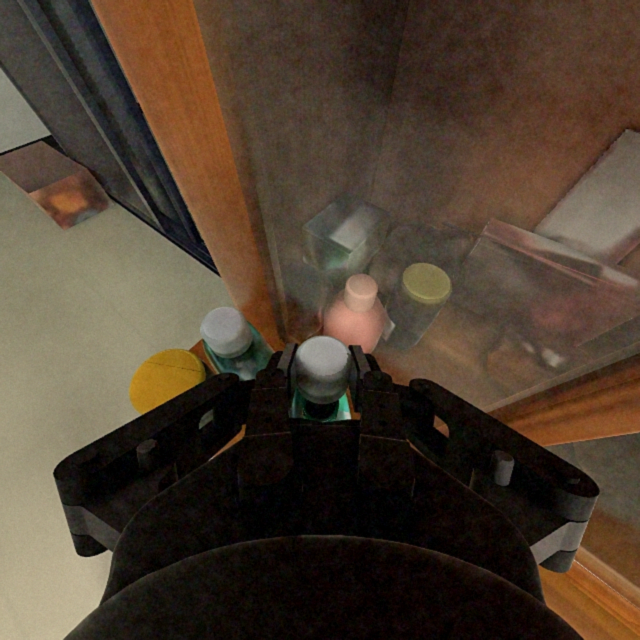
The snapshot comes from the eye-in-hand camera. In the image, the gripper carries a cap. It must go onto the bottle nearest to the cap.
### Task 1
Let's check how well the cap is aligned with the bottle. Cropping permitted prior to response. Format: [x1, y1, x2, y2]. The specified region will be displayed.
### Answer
[270, 310, 400, 440]
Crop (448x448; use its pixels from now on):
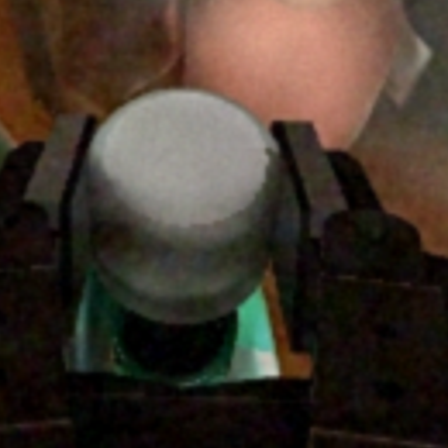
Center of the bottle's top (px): (174, 321)
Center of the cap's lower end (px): (180, 239)
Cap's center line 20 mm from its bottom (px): (184, 170)
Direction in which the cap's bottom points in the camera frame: [-0.03, 0.70, 0.71]
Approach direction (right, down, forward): [-0.01, 0.52, 0.86]
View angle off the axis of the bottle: 13.7°
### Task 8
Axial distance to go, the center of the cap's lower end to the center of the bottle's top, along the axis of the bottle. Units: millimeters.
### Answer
Hard to tell when looking along the axis: about 0 to 11 mm. A look from the side would settle it.
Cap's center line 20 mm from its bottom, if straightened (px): (183, 197)
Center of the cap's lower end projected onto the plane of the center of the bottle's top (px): (180, 251)
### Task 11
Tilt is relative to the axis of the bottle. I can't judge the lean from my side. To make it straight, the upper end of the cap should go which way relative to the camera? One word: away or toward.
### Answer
toward
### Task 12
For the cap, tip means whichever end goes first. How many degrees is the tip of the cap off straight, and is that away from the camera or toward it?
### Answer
13.2°, toward the camera
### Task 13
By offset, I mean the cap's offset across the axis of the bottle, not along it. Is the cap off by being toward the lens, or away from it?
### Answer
Away from the lens, 12.1 mm.
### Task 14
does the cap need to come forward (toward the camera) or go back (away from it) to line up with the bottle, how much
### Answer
forward, 12.1 mm
